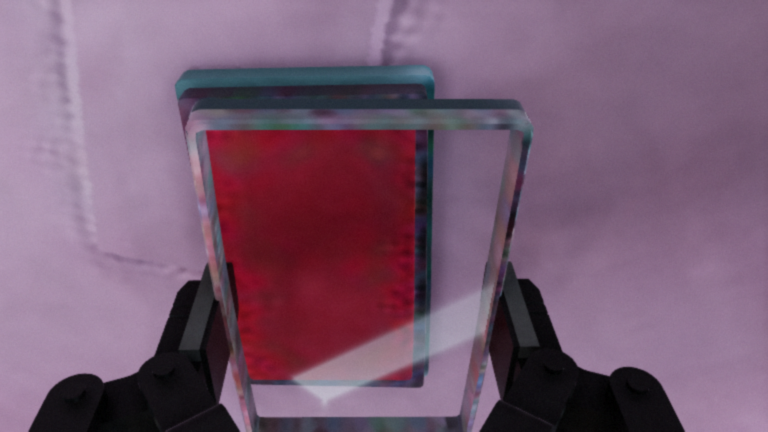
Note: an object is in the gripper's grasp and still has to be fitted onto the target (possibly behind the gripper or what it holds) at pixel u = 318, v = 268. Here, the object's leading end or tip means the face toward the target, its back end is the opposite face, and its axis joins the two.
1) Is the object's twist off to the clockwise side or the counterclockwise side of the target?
clockwise

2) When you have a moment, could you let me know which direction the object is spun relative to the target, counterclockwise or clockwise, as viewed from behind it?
Clockwise

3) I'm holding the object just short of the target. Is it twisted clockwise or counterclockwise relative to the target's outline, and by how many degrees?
Clockwise, 3 degrees.

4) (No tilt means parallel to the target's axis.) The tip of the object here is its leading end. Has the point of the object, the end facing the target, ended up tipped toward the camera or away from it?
Toward the camera

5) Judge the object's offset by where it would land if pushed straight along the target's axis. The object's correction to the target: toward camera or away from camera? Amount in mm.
Away from camera, 11.1 mm.

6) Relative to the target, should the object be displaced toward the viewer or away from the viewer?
Away from the viewer

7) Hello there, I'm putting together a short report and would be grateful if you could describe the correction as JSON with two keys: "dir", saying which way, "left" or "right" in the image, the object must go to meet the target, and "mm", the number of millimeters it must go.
{"dir": "left", "mm": 13.3}

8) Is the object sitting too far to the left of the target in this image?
No

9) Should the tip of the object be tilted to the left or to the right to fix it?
The tip should be tilted to the right.

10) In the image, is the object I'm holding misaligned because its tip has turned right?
No
